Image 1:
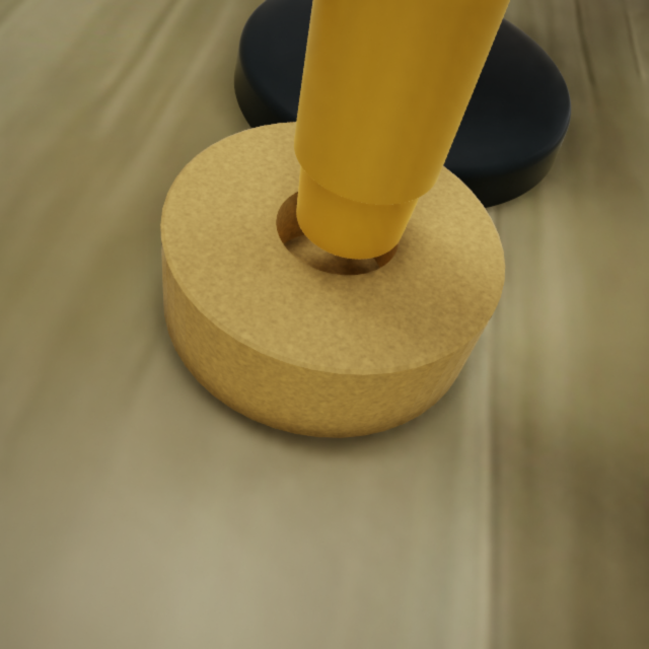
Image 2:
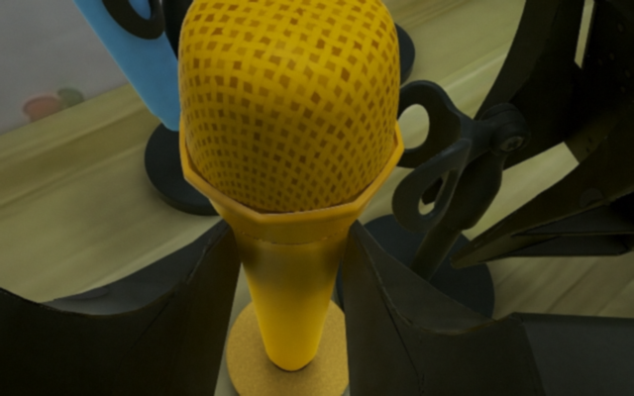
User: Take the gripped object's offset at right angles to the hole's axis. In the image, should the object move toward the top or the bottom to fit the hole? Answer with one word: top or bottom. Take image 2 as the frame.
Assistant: top
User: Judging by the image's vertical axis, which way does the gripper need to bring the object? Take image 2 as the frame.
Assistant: Up
